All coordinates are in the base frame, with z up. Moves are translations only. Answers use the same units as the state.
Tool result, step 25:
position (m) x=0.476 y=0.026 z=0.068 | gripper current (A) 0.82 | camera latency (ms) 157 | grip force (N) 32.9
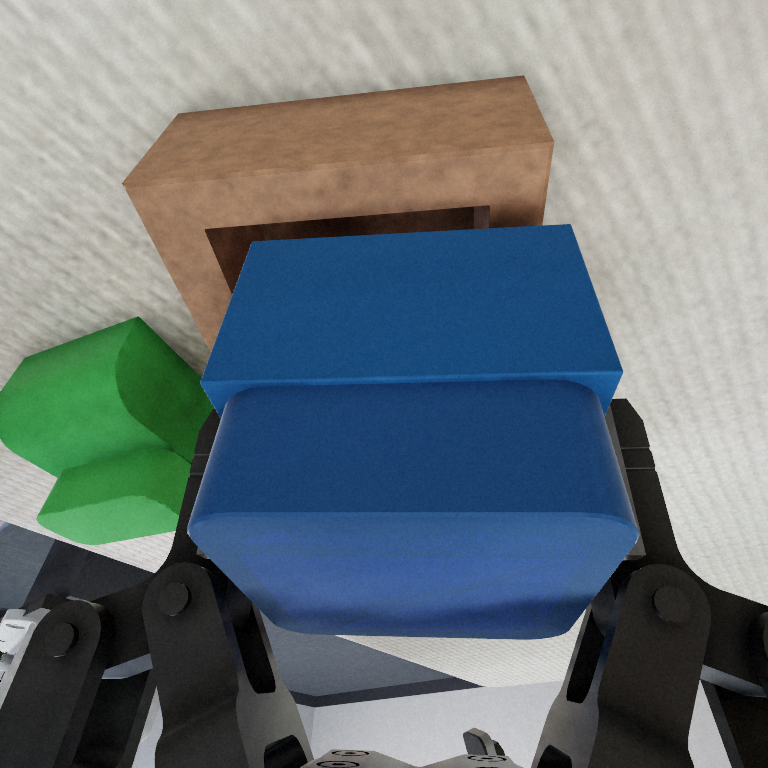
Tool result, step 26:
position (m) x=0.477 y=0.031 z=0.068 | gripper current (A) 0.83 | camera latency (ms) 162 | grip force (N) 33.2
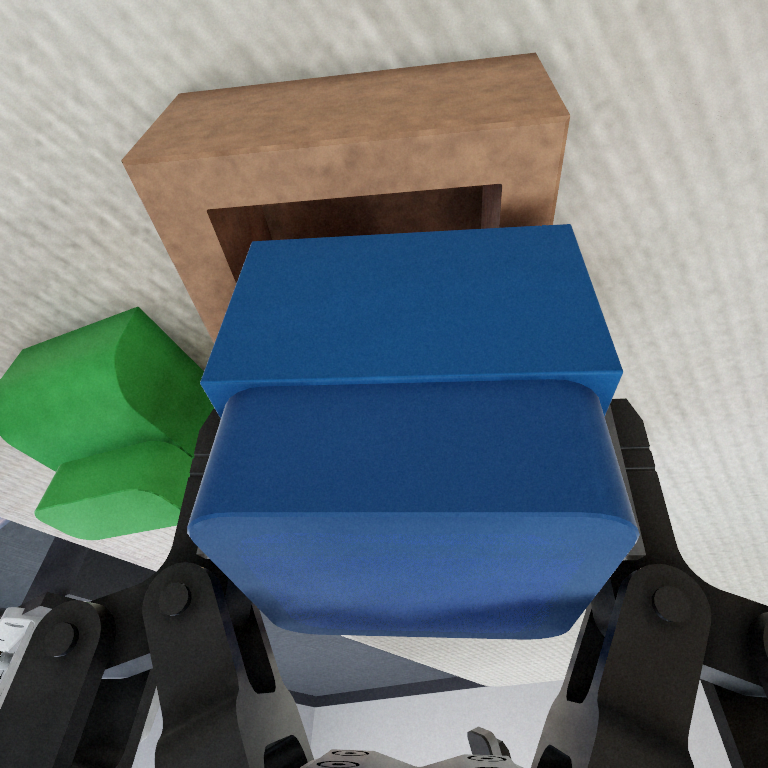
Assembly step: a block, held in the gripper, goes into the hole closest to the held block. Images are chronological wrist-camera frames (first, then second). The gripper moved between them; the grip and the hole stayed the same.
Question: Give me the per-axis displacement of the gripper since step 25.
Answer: x=0.001 y=0.005 z=0.000
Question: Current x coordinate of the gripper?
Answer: 0.477 m
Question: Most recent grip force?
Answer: 33.2 N
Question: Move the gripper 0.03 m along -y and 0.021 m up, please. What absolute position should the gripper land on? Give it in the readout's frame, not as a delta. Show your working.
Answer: Now at x=0.477 y=0.031 z=0.068
Move by x=0.000 y=-0.030 z=0.021
x: 0.477 + 0.000 = 0.477
y: 0.031 - 0.030 = 0.001
z: 0.068 + 0.021 = 0.089
Answer: x=0.477 y=0.001 z=0.089
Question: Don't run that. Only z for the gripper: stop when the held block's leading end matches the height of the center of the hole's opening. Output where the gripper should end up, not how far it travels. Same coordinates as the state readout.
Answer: x=0.477 y=0.031 z=0.055
